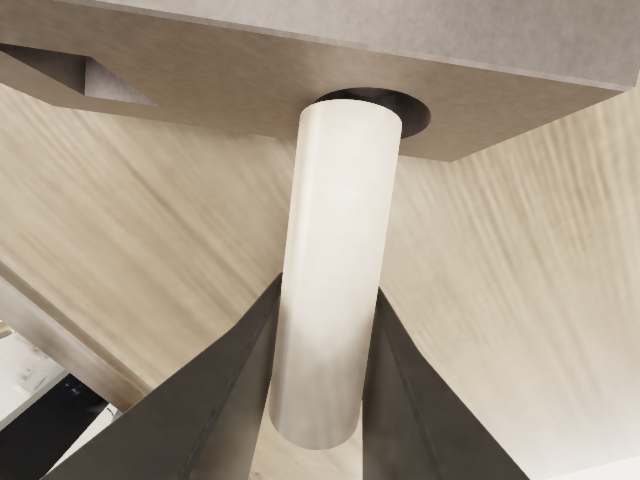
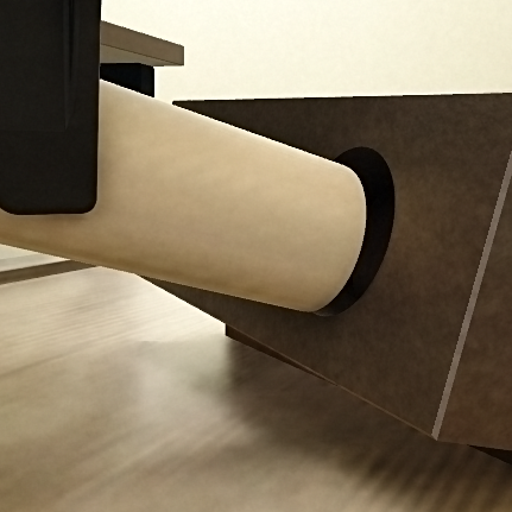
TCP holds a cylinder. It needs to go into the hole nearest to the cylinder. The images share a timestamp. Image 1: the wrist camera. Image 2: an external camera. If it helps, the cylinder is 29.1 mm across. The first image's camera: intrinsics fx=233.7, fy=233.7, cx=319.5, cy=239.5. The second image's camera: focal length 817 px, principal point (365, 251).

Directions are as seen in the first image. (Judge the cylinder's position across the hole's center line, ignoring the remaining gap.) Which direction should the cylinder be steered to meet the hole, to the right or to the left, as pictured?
It should be steered to the right.
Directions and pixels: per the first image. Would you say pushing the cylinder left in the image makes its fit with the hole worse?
Yes
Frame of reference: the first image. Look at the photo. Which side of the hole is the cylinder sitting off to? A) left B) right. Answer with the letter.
A
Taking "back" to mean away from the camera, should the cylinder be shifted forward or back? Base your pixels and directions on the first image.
forward
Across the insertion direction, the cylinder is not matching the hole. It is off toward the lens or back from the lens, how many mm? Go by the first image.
Back from the lens, 1.6 mm.
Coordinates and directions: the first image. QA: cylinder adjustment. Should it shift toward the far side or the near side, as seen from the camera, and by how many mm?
Near side, 1.6 mm
